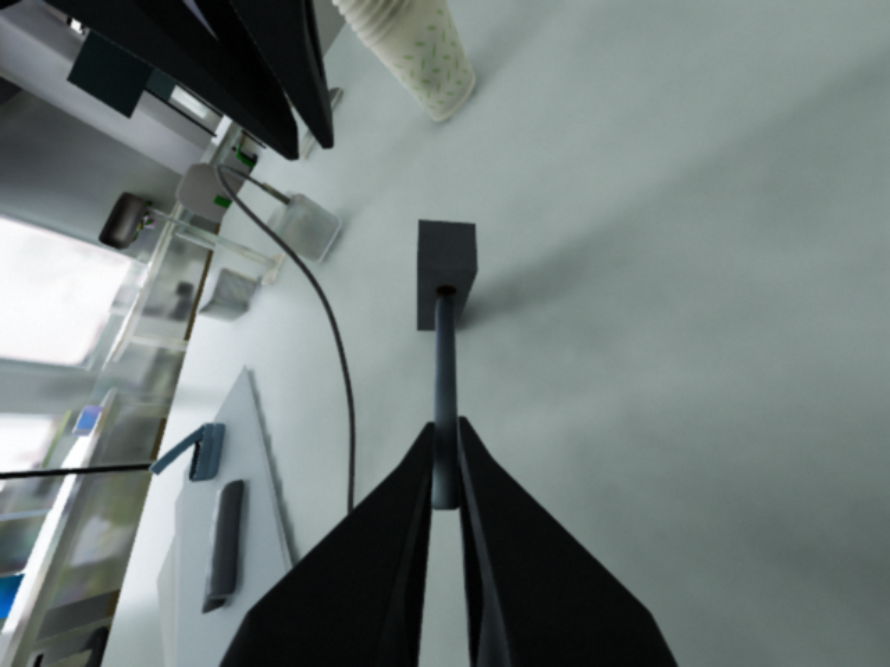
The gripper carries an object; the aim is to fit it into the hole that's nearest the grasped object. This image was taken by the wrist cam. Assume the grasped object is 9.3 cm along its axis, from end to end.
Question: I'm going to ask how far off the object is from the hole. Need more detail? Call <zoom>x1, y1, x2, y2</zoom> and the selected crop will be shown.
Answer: <zoom>370, 220, 510, 360</zoom>
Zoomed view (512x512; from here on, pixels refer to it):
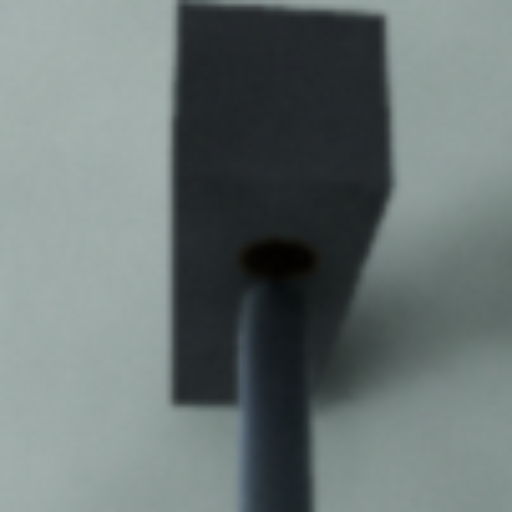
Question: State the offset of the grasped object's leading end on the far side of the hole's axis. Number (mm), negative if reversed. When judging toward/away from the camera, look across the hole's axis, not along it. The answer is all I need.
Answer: 8.5
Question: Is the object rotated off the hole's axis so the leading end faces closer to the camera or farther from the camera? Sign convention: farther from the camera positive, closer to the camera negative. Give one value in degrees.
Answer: 13
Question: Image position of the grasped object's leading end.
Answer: (275, 298)
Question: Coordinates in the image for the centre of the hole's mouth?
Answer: (278, 259)
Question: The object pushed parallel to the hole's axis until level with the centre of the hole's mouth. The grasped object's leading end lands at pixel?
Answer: (275, 288)
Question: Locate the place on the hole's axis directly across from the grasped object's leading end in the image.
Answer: (278, 270)
